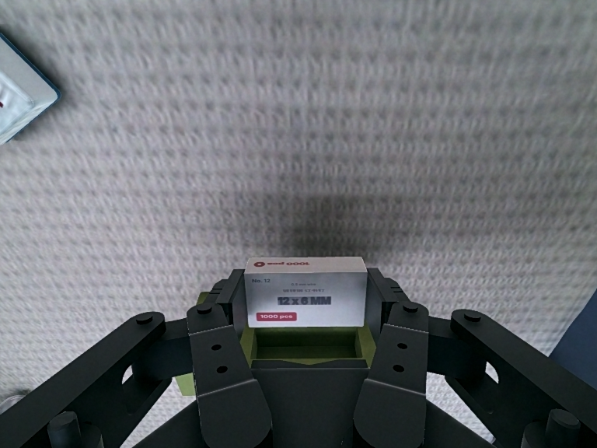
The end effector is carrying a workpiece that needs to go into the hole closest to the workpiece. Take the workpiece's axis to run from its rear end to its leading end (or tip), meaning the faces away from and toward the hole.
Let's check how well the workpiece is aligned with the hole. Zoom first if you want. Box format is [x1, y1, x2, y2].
[220, 180, 460, 420]
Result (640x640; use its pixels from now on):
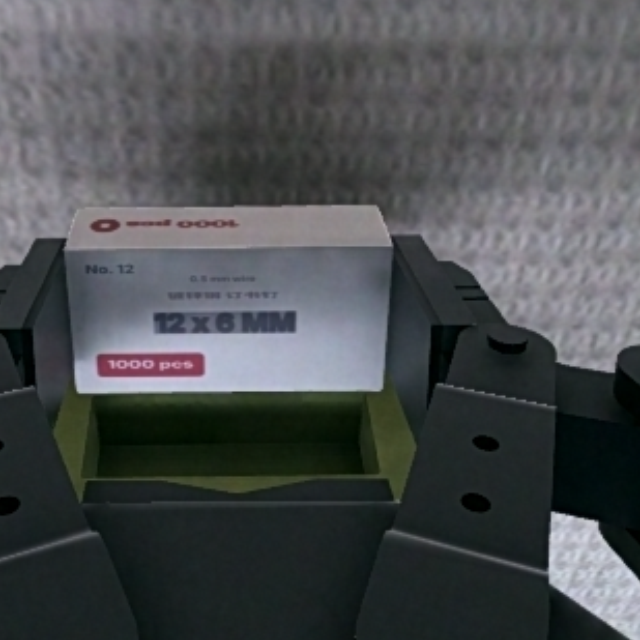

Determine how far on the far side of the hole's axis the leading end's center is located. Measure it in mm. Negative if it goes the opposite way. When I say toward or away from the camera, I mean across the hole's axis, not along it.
-5

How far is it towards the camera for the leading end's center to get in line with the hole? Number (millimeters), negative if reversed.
-5

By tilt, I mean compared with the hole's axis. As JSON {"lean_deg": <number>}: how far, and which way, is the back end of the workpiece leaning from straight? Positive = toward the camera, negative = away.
{"lean_deg": -11.9}

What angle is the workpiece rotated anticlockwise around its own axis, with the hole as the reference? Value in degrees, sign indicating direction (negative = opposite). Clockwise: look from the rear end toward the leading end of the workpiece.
0.0

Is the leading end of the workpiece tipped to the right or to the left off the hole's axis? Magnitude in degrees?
0.4° left

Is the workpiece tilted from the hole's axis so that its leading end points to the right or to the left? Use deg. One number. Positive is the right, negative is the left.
-0.4

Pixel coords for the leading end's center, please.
[228, 366]

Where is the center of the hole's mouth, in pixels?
[229, 433]

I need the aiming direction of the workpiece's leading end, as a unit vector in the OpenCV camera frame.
[0.01, 0.93, 0.37]

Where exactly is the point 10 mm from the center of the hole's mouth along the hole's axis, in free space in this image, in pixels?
[228, 402]

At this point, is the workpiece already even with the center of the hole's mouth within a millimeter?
No

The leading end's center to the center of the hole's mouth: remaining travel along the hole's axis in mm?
27 mm

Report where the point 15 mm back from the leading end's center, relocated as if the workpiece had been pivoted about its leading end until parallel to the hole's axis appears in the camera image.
[227, 309]

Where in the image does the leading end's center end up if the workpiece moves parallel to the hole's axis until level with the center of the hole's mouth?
[230, 455]

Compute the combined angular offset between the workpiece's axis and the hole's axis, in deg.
11.9
